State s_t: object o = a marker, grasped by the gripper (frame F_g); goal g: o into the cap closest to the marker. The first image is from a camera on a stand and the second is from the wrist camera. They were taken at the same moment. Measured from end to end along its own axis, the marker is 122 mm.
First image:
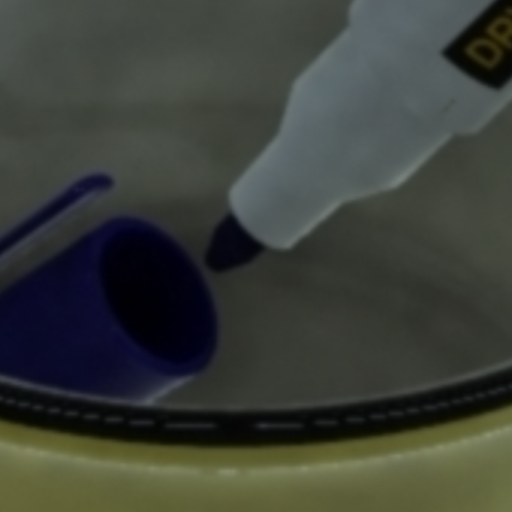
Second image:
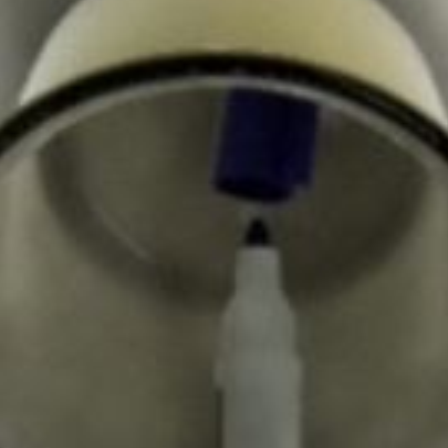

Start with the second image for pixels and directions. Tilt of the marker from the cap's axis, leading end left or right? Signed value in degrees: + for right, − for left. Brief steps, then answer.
Leading end at [257, 217]
30 mm back along its center line: [259, 369]
If it were straight, that would be at [234, 371]
The difference has a component of 23.9 px right
At about 5.65 px/mm, that's 23.9 / 5.65 = 4.2 mm
Its back end leans asin(4.2 / 30) = 8° that way, so its leading end points left
So: -8
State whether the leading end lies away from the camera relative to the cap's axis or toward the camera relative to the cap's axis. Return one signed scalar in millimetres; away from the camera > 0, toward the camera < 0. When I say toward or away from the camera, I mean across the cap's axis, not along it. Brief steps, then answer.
The second image: leading end at [257, 217], cap at [251, 189]
The first image: leading end at [210, 267], cap at [156, 294]
Let g be the gap along the axis, d the offset away from the second image's camera, and s the offset to the right in the second image
s ≈ 1.7 mm
In the second image it looks 5.0 mm out along the axis: 0.94 g + 0.34 d = 5.0
In the first image it looks 0.4 mm across the axis (down is positive): 0.77 d - 0.64 s = 0.4
Solving: g = 4.6 mm, d = 1.9 mm
So: +1.9
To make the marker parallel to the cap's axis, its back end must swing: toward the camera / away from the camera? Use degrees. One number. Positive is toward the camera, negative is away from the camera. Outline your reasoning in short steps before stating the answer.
If it were straight, the marker would be seen about 72° from end-on
It's seen about 65° from end-on
Its back end leans 72 - 65 = 7° toward the camera, so its leading end points away from the camera
So: -7
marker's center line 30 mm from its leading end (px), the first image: [429, 52]
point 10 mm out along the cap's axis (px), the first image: [236, 244]
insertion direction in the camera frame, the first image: [-0.76, 0.46, 0.45]
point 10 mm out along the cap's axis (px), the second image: [244, 239]
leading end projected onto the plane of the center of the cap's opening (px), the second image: [260, 194]
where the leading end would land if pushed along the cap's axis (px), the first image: [173, 289]
